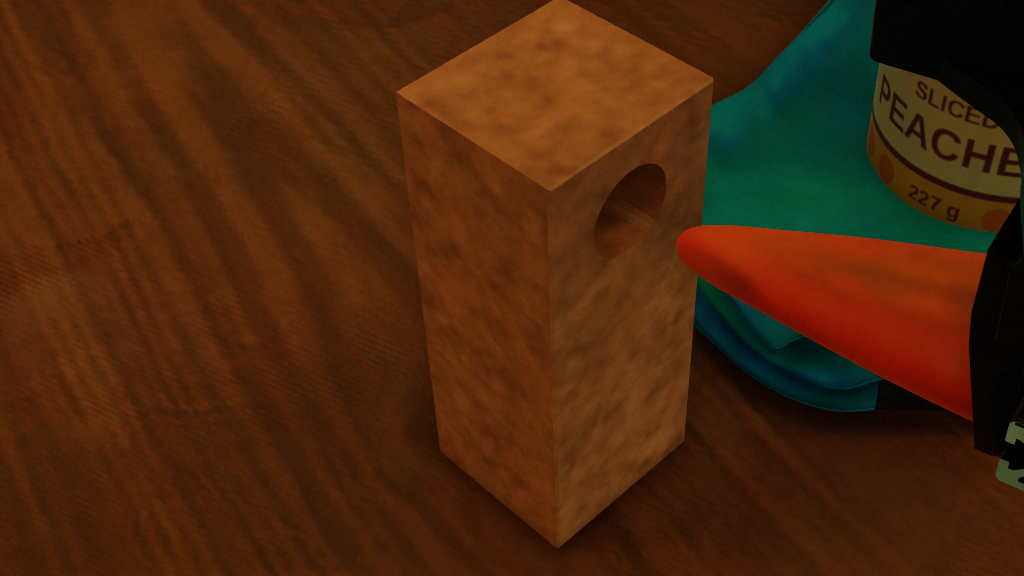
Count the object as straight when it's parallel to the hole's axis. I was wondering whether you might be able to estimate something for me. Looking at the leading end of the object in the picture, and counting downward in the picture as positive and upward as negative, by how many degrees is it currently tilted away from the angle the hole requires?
+13°
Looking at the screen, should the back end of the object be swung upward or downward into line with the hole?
downward
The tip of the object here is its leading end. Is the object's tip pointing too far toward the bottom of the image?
Yes
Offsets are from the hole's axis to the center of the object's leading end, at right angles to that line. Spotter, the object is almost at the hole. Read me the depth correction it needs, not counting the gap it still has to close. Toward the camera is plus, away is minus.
+2 mm
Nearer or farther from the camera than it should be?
farther
